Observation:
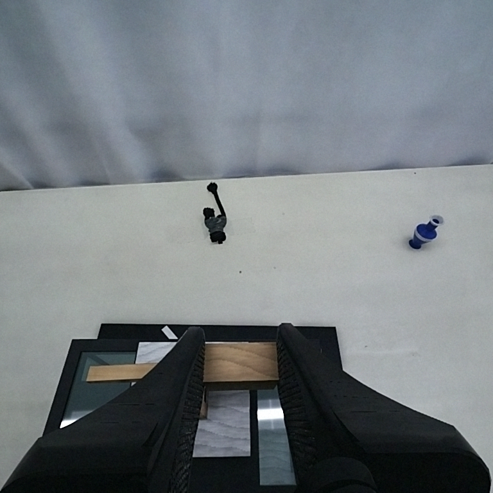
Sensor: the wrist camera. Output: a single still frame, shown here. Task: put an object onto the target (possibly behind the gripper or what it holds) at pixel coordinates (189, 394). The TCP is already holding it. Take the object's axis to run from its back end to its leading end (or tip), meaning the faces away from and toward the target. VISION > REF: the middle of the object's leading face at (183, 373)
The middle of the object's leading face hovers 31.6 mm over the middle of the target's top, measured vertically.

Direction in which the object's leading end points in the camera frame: [-0.03, 0.58, 0.82]
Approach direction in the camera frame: [-0.04, 0.55, 0.83]

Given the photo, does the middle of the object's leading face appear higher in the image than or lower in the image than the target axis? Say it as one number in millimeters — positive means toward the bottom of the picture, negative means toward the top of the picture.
-3.7

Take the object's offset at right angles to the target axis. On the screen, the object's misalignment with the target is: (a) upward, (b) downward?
(a) upward
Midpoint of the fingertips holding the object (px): (240, 346)

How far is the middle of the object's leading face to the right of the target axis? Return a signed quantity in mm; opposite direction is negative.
0.6
